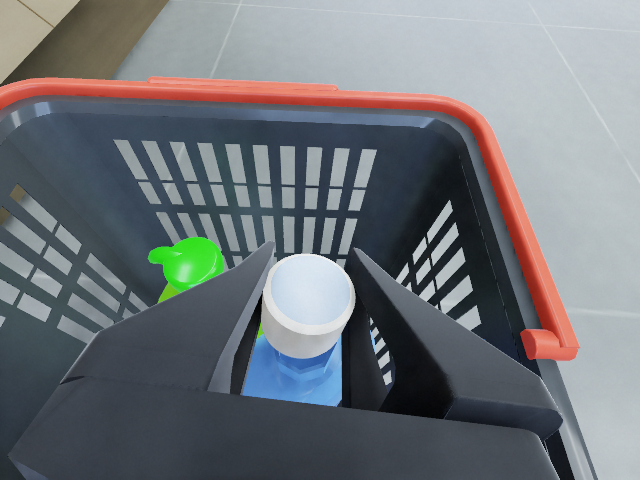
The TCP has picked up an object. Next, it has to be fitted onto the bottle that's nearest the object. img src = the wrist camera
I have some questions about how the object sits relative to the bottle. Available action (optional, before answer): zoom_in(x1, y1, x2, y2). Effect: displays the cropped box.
zoom_in(260, 250, 410, 400)
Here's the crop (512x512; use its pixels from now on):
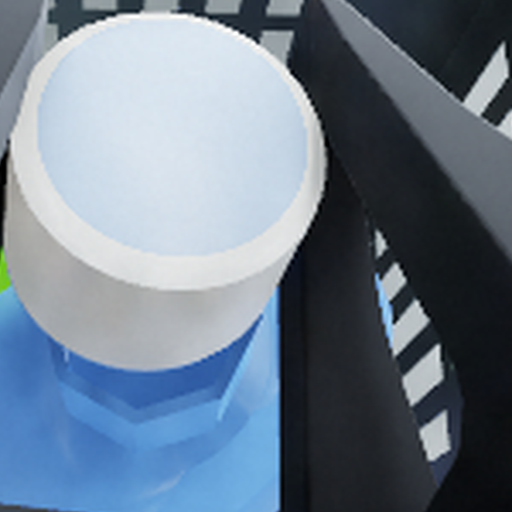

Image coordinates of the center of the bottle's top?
[150, 305]

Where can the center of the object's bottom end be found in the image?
[143, 235]

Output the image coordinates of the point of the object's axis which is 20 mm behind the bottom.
[171, 137]

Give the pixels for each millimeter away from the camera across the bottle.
9.3

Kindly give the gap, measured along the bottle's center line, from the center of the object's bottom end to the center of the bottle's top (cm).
0.52 cm

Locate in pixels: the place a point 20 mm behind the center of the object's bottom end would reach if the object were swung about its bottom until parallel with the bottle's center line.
[141, 163]

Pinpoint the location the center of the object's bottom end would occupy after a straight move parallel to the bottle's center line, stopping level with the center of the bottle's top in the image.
[143, 251]

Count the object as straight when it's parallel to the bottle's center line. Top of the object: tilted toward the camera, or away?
Away

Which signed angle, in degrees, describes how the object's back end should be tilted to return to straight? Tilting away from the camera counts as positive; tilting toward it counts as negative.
-7.6°

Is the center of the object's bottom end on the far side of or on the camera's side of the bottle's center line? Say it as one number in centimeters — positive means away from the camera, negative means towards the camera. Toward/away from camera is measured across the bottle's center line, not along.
0.60

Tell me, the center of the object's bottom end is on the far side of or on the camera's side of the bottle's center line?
far side
